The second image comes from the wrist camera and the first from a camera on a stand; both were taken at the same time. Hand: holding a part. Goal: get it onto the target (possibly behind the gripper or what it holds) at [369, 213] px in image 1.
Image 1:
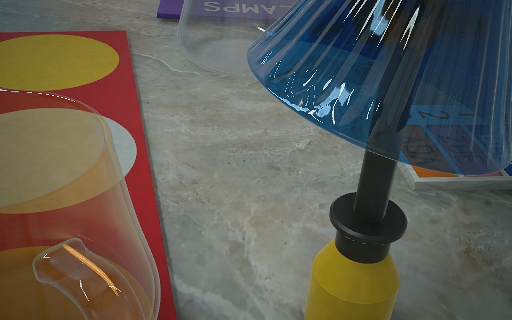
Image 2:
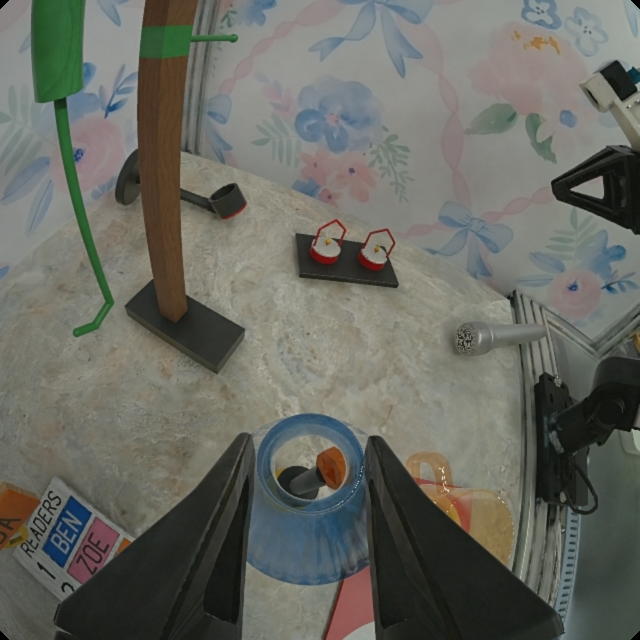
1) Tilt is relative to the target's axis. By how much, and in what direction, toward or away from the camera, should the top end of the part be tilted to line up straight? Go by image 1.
7° toward the camera
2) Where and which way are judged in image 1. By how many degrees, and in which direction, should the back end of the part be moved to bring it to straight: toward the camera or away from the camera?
7°, toward the camera
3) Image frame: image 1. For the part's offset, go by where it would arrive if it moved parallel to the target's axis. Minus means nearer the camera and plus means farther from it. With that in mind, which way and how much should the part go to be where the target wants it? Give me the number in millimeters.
-9 mm
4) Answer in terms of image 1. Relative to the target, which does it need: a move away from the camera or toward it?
toward
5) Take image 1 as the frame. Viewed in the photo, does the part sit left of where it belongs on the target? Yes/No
Yes
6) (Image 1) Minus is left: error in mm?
-6 mm
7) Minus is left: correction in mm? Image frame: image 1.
6 mm
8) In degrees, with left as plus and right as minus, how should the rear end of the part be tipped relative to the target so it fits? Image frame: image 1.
+12°
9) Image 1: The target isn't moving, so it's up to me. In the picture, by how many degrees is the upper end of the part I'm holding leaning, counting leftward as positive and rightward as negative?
-12°
